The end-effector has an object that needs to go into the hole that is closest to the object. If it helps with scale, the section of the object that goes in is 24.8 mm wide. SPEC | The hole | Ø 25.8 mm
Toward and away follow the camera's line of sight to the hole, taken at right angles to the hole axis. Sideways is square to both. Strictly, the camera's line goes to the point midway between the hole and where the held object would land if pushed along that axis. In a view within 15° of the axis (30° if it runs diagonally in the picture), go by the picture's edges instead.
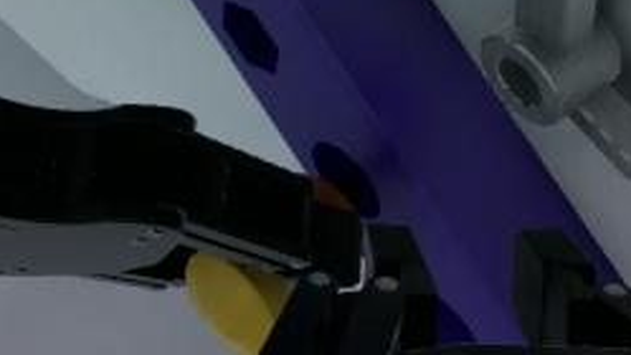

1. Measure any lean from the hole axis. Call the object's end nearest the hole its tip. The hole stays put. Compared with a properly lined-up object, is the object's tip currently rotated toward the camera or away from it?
The tip is rotated 13.0° away from the camera.
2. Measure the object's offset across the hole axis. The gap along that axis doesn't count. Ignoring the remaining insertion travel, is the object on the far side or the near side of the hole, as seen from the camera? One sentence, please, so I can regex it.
It is on the near side.
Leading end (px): (352, 187)
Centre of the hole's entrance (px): (345, 180)
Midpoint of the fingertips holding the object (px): (311, 261)
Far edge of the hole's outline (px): (331, 192)
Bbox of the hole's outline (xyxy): [312, 141, 379, 219]
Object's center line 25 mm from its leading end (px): (296, 241)
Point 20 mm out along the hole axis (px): (294, 224)
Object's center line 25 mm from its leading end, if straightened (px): (286, 245)
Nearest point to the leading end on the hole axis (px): (335, 188)
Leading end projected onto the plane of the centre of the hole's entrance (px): (361, 179)
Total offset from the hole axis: 9 mm
